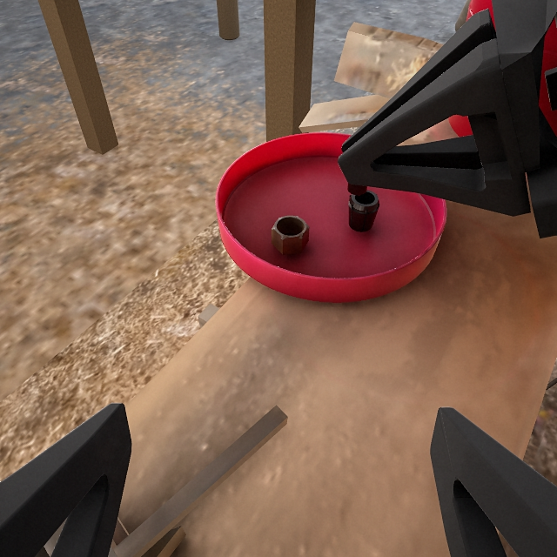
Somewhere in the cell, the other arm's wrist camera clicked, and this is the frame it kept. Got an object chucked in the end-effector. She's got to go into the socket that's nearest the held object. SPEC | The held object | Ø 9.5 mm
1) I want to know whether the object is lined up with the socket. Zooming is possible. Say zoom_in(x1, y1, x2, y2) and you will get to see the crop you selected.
zoom_in(310, 140, 410, 240)
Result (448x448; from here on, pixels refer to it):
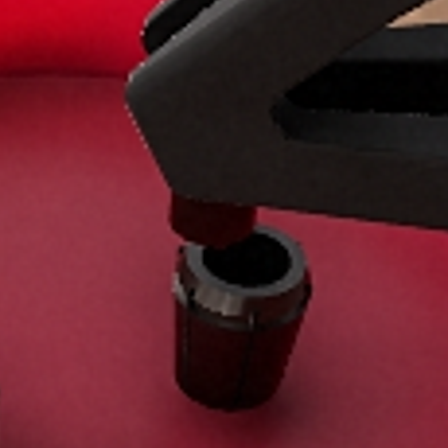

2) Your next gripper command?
Swing the object's tail end 3° right, pivoting on its lower end. Shift the object 4.4 mm right and 2.5 mm farther from the camera. Then slide it straight in.

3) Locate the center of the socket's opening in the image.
(246, 258)

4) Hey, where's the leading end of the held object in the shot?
(212, 222)

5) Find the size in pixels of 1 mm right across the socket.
8.9

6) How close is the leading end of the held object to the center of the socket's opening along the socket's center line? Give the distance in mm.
6.3 mm

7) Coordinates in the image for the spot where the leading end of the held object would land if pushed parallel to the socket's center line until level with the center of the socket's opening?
(205, 266)

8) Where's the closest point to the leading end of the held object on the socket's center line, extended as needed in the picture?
(253, 214)

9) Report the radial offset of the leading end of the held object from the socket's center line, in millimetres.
5.0 mm
